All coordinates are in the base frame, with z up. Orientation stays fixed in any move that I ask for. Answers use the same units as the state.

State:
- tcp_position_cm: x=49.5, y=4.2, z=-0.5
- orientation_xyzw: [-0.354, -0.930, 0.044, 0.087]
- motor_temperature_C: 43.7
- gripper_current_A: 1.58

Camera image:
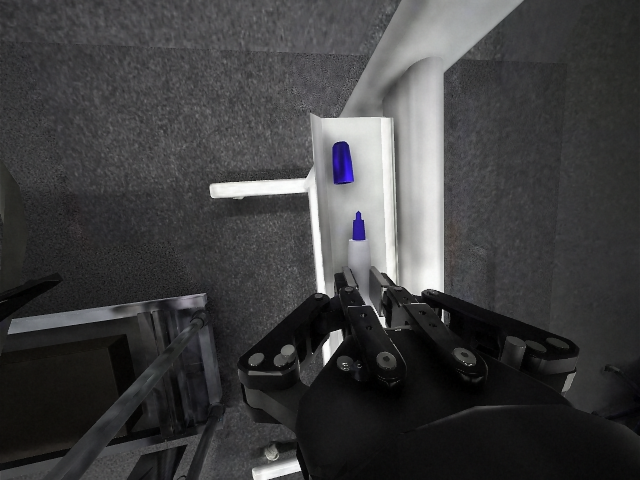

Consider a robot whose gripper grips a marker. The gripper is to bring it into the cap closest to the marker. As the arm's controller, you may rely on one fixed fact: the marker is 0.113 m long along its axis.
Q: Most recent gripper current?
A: 1.58 A
